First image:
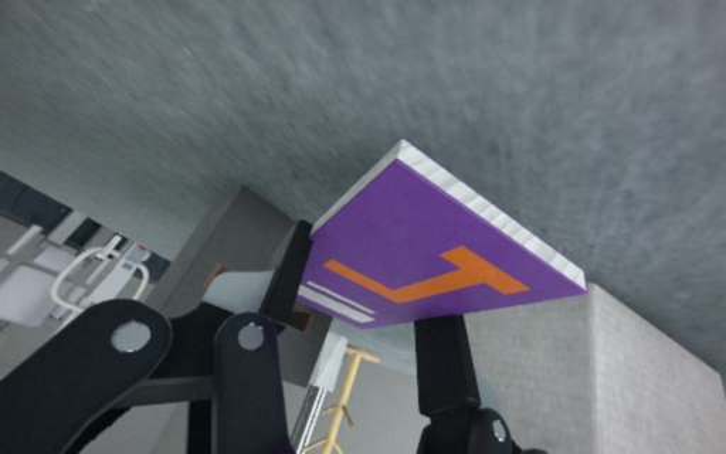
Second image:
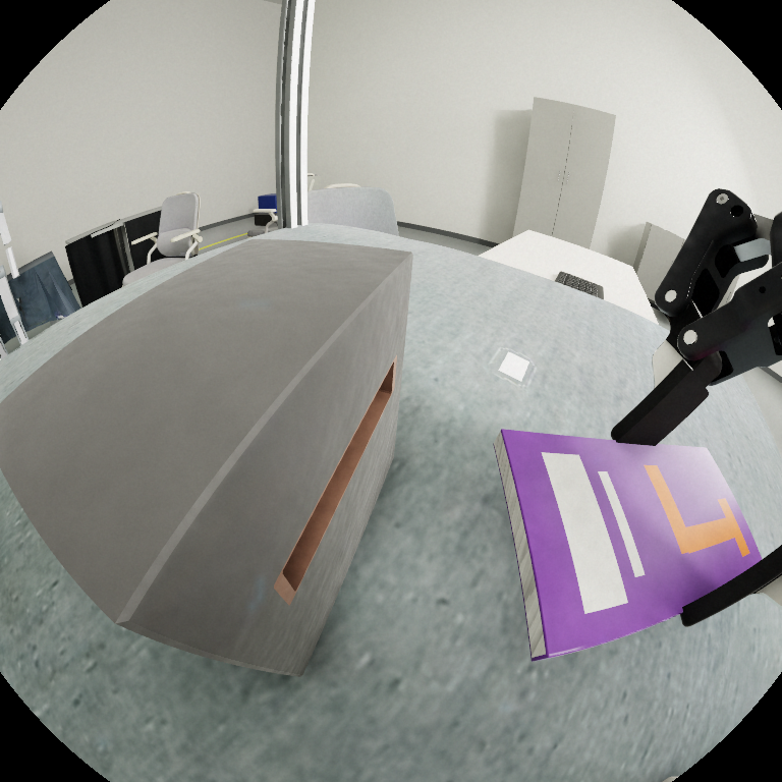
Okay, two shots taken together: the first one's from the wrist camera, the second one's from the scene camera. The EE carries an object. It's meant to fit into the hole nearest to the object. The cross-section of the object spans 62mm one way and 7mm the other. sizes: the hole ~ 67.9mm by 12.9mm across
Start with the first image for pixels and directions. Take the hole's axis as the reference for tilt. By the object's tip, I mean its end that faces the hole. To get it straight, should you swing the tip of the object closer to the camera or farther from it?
closer
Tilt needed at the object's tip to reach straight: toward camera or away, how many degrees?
Toward, 13°
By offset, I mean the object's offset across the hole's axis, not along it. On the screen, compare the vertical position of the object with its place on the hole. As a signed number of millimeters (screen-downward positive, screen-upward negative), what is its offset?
-2.8 mm
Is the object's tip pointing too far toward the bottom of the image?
Yes
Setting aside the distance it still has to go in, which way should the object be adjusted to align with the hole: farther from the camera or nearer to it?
Nearer
